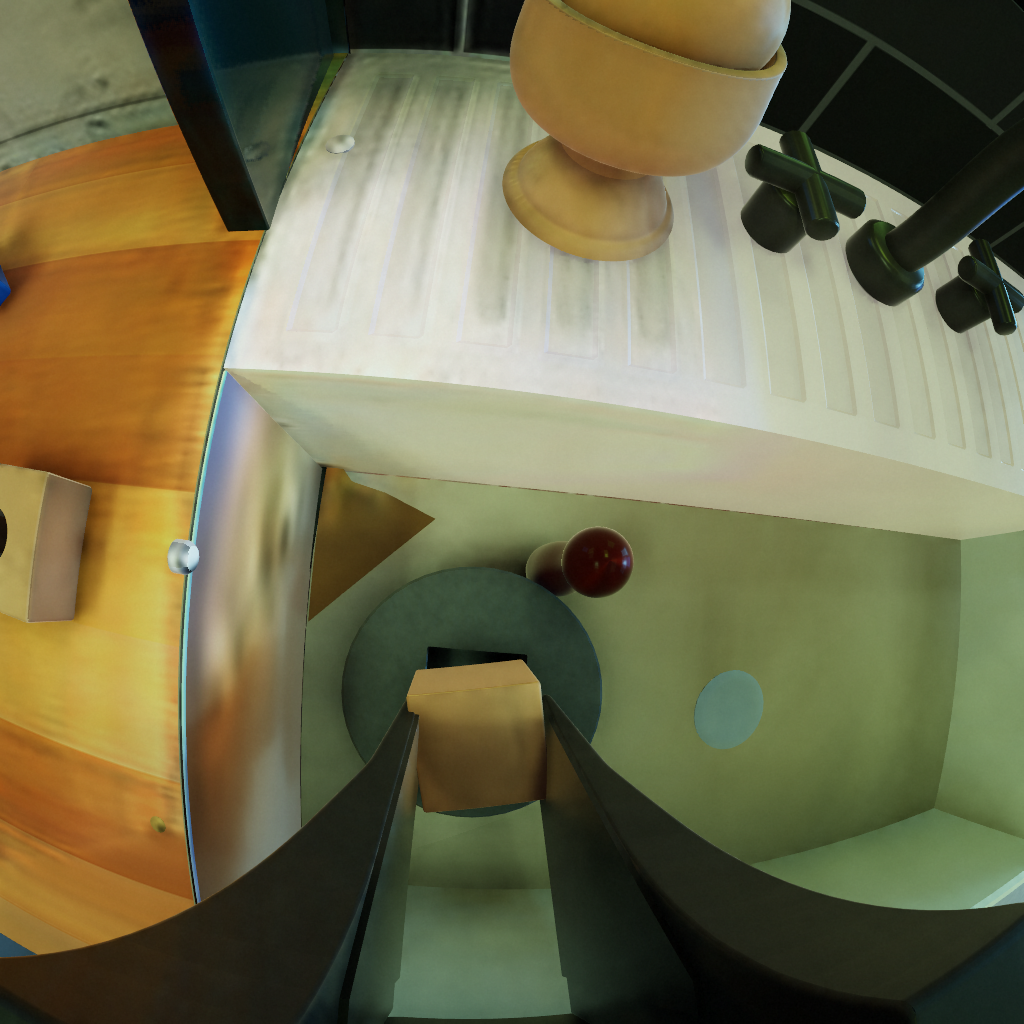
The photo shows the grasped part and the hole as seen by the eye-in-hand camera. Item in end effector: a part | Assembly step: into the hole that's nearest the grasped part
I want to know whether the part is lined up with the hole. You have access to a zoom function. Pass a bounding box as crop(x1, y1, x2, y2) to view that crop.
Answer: crop(390, 580, 590, 780)
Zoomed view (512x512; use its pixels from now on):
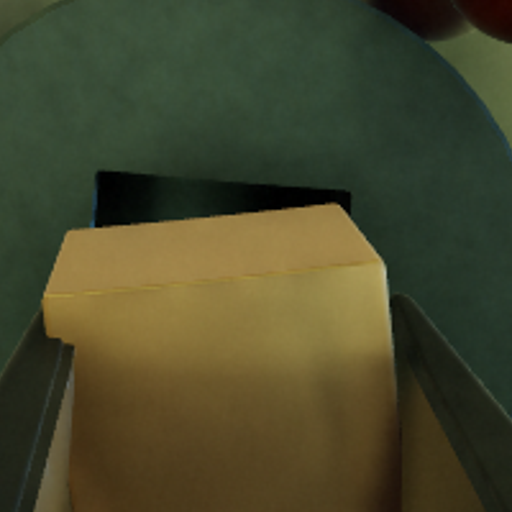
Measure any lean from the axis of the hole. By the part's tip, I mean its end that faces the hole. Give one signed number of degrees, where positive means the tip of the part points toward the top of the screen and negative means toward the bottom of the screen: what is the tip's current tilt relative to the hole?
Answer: 2
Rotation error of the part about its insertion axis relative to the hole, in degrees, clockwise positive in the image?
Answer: -11
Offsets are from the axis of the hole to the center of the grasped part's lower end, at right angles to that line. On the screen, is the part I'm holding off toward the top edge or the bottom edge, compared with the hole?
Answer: bottom
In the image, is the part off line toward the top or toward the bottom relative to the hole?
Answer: Toward the bottom
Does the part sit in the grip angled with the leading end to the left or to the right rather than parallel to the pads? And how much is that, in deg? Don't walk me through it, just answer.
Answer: 0°
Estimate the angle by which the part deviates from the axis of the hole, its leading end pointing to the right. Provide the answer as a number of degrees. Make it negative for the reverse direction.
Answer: 1
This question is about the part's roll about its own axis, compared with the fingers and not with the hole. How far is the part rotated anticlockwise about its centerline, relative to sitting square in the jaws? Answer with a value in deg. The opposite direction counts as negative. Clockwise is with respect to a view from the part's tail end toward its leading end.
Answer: 9
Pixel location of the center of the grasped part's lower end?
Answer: [217, 346]
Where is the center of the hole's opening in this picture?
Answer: [214, 304]
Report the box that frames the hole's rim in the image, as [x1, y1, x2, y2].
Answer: [76, 169, 352, 429]
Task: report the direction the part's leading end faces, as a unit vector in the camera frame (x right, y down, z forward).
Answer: [-0.11, 0.11, 0.99]
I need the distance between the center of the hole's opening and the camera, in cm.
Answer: 15.9 cm
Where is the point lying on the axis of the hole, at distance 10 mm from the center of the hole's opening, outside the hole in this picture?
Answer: [218, 323]
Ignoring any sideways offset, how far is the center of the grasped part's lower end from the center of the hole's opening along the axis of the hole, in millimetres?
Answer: Unclear when looking along the axis: roughly 4 to 21 mm. A side view would settle it.
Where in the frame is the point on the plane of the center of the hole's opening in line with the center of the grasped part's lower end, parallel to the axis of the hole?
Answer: [211, 318]
